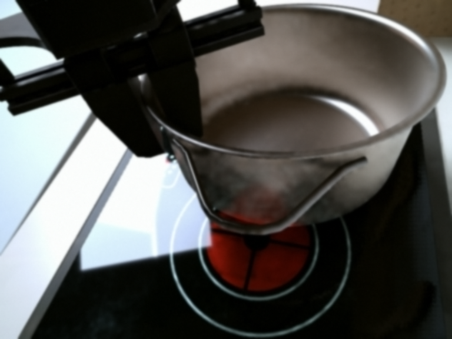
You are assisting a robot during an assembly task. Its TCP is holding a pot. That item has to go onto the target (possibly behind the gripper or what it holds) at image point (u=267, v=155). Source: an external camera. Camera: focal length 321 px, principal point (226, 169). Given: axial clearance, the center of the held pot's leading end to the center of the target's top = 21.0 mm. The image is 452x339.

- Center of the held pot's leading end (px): (280, 147)
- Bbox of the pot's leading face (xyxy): [189, 95, 381, 226]
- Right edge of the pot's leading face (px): (378, 145)
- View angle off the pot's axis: 47°
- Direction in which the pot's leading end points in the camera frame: [0.11, 0.69, 0.71]
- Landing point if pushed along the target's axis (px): (280, 171)

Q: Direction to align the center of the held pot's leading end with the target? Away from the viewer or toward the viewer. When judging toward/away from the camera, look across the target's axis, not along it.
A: Away

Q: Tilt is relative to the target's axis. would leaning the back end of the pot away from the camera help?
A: no
